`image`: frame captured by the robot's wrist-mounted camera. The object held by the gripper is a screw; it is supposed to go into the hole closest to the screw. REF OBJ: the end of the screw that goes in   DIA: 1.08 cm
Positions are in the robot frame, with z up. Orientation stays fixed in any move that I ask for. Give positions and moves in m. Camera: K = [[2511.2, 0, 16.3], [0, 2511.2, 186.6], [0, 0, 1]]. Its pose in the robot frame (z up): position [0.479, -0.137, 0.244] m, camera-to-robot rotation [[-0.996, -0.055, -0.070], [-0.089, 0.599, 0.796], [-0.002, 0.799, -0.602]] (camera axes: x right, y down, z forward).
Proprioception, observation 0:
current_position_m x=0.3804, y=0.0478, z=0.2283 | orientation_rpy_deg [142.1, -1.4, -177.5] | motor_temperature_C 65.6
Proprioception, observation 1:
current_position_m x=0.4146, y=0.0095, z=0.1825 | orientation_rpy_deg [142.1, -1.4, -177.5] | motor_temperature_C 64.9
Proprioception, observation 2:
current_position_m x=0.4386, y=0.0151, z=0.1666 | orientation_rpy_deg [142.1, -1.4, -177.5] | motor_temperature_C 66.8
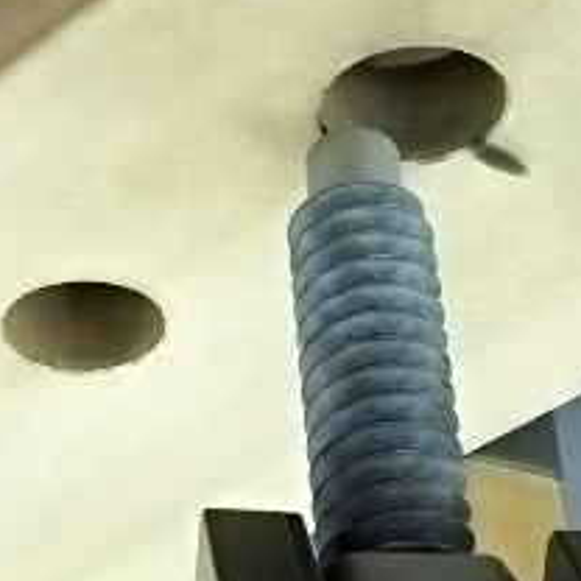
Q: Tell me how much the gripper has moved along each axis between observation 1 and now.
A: x=0.0240, y=0.0056, z=-0.0159

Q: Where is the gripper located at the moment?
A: x=0.4386, y=0.0151, z=0.1666

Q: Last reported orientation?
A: [142.1, -1.4, -177.5]
